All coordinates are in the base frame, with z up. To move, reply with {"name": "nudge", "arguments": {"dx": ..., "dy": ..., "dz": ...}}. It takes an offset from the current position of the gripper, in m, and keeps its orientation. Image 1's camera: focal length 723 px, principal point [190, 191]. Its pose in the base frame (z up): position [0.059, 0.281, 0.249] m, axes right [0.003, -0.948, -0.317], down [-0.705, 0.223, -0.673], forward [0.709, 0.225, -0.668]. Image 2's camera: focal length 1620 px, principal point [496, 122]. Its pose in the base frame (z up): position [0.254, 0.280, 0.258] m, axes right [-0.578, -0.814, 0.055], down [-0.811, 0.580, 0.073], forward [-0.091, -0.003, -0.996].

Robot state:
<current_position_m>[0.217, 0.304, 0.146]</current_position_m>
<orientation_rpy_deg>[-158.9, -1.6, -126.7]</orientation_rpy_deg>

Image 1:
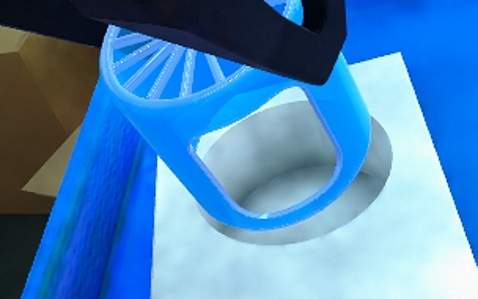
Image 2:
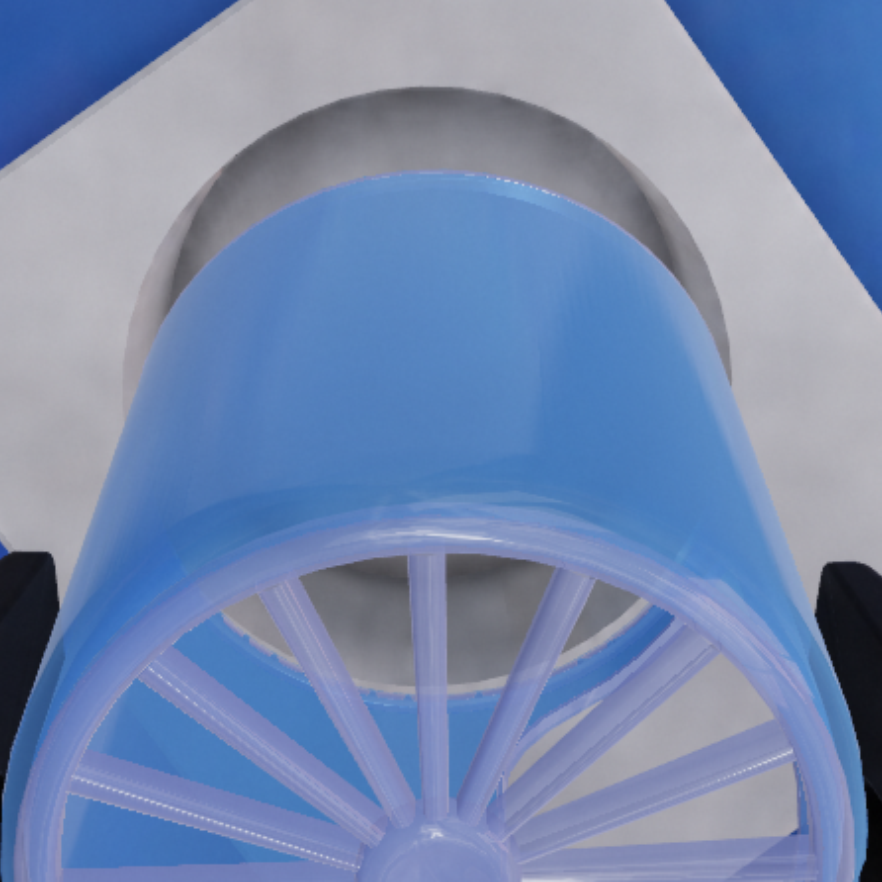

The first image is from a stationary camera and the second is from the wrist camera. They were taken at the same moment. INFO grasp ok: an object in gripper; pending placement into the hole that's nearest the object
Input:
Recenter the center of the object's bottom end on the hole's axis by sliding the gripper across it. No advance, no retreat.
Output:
{"name": "nudge", "arguments": {"dx": 0.003, "dy": -0.002, "dz": 0.000}}
